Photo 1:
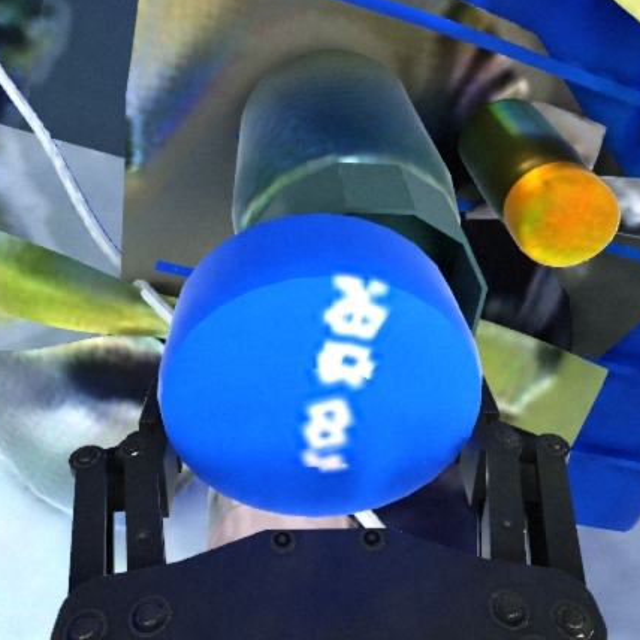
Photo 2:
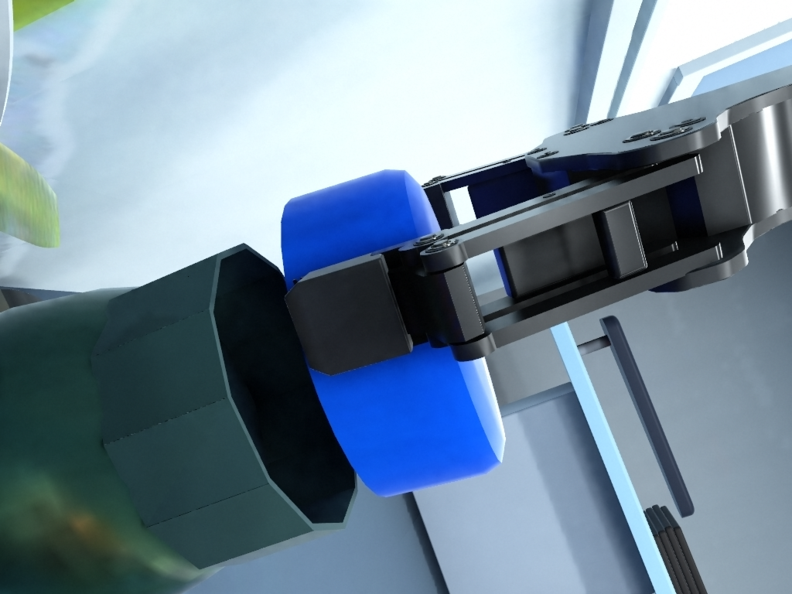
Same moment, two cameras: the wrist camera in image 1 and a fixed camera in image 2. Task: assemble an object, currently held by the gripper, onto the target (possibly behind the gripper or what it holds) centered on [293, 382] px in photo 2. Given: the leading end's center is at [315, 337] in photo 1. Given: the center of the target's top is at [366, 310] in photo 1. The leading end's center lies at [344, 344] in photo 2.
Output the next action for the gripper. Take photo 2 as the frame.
Swing the object's back end 4° up in the image and 3° toward the camera, pivoting on its leading end. Shift the object 4.0 mm down in the image and 14.1 mm toward the camera. Then slide it straight on.
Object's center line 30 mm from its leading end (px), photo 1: [321, 421]
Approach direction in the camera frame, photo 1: [-0.07, -0.51, 0.86]
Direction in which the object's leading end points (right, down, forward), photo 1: [-0.04, -0.44, 0.90]
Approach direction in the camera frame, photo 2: [-0.91, 0.36, 0.18]
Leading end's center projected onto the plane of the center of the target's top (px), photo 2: [306, 359]
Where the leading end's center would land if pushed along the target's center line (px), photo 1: [313, 312]
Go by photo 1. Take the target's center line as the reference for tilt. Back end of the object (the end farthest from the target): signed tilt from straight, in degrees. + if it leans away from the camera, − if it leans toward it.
-5°
